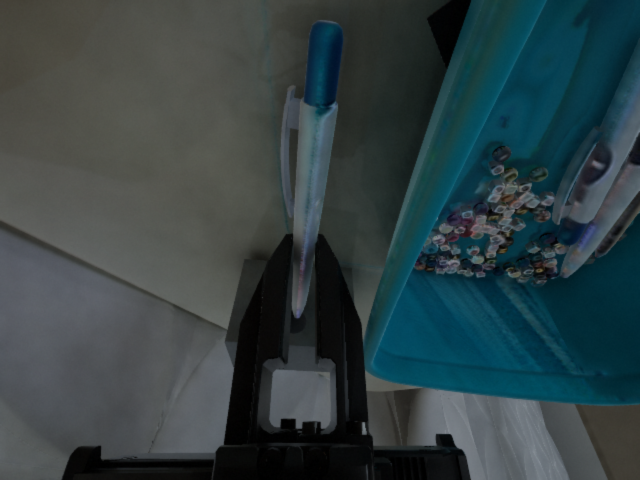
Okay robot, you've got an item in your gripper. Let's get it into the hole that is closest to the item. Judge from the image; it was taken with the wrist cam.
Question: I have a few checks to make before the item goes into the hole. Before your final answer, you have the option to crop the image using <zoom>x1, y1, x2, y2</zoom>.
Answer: <zoom>240, 270, 340, 370</zoom>
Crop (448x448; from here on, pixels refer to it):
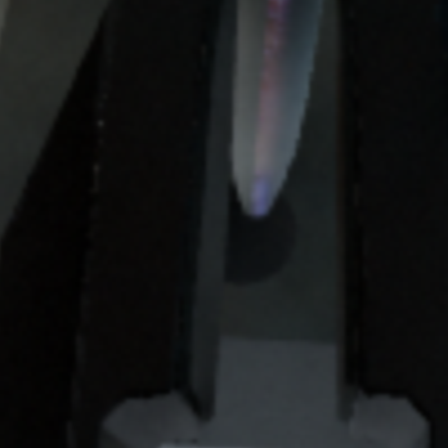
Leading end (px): [256, 206]
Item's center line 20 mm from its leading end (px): [264, 124]
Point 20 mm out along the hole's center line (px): [250, 160]
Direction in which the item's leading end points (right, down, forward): [-0.11, 0.70, 0.71]
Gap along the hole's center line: 2.2 mm
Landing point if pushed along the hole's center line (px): [255, 213]
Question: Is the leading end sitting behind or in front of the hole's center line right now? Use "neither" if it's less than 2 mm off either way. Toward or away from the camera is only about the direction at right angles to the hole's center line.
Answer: Behind
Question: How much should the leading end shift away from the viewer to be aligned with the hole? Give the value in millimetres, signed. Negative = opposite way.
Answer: -2.7
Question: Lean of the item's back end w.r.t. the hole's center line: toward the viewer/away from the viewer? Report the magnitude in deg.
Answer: 3° away
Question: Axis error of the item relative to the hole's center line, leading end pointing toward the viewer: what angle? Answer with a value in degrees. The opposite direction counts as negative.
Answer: 3
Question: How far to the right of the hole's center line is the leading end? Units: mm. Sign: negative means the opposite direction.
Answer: 1.5
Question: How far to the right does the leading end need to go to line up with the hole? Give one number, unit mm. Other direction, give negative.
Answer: -1.5
